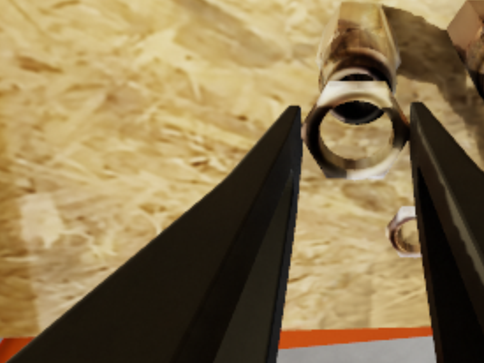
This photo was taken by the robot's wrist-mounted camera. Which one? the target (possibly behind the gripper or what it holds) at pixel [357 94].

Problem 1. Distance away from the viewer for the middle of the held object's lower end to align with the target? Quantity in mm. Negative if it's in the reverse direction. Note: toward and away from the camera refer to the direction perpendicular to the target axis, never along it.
2
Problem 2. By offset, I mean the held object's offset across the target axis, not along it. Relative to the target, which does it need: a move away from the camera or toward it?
away
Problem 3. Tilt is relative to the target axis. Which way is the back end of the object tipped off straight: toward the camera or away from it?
The back end is tipped toward the camera.
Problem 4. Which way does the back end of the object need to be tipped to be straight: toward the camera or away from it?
The back end needs to be tipped away from the camera.
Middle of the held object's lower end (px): [356, 126]
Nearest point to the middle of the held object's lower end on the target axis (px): [356, 131]
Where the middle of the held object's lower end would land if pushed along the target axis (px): [357, 90]
